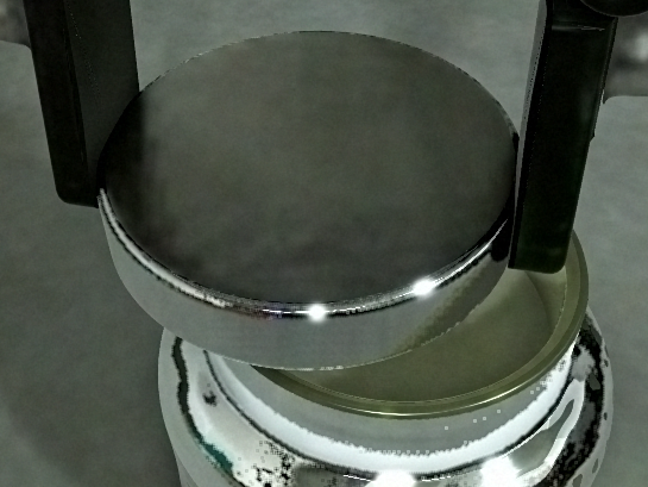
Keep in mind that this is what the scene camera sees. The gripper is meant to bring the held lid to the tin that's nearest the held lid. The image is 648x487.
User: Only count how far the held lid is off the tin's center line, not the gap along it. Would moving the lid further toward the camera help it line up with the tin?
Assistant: Yes
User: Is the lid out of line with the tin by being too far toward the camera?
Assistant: No
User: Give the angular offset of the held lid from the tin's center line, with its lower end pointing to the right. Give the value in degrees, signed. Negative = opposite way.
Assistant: 1.3
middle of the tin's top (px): (387, 250)
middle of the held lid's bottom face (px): (305, 206)
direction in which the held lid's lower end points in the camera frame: [0.10, 0.71, 0.70]
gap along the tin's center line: 5.8 mm
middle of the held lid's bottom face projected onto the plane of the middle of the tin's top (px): (305, 231)
